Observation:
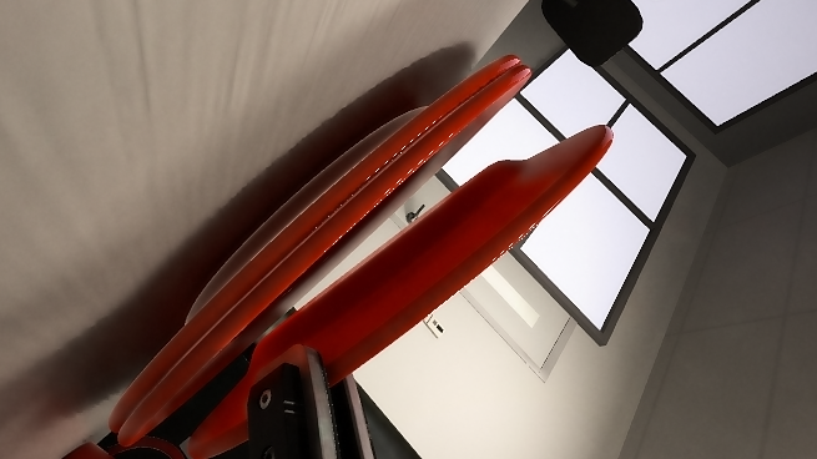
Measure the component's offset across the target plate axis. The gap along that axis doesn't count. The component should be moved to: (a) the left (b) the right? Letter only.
a
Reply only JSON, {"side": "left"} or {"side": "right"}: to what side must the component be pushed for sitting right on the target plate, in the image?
{"side": "left"}
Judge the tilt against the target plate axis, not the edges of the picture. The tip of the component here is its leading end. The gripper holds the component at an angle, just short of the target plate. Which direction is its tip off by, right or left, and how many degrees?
Right, 6 degrees
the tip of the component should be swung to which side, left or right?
left
